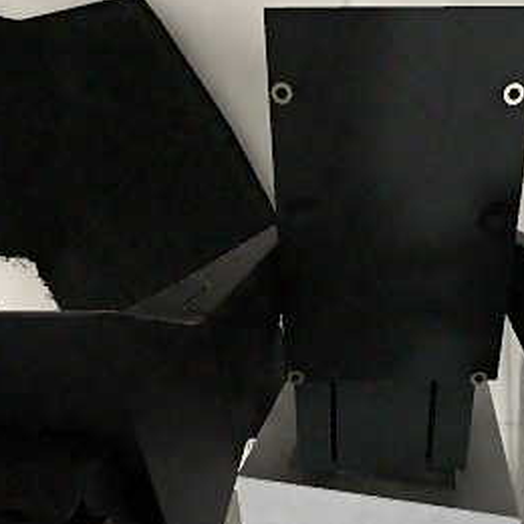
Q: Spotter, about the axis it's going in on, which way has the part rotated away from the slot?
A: Counterclockwise

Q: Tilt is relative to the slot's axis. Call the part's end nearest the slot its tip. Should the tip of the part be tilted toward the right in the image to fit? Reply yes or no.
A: yes

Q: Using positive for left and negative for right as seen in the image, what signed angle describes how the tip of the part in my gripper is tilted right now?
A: 2°

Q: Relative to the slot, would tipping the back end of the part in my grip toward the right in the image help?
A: No

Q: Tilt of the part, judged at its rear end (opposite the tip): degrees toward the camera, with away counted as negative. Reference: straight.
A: 4°

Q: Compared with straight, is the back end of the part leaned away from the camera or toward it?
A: Toward the camera

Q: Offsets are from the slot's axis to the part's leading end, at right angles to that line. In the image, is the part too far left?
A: No
